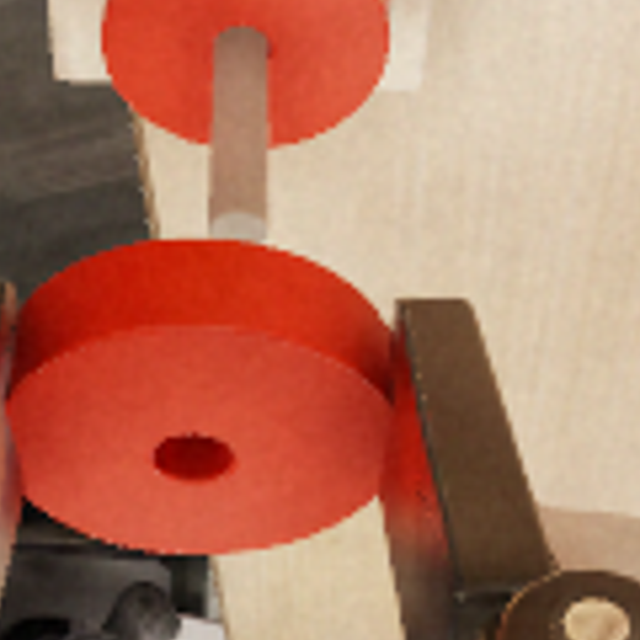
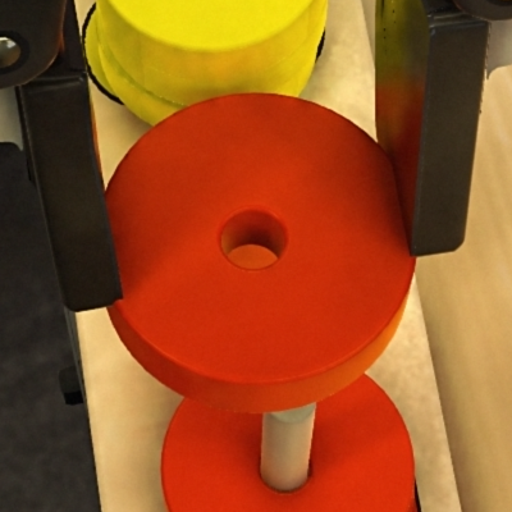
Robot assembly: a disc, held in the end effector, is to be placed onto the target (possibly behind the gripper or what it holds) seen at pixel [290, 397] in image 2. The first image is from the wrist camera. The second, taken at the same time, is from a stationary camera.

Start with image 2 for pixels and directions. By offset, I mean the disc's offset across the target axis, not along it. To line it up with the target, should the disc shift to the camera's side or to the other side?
the camera's side

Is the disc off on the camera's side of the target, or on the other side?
the other side

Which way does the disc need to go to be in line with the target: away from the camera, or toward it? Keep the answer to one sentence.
It needs to go toward the camera.

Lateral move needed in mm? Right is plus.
5 mm

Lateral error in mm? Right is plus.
-5 mm

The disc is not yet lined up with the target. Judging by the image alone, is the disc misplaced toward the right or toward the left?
Toward the left
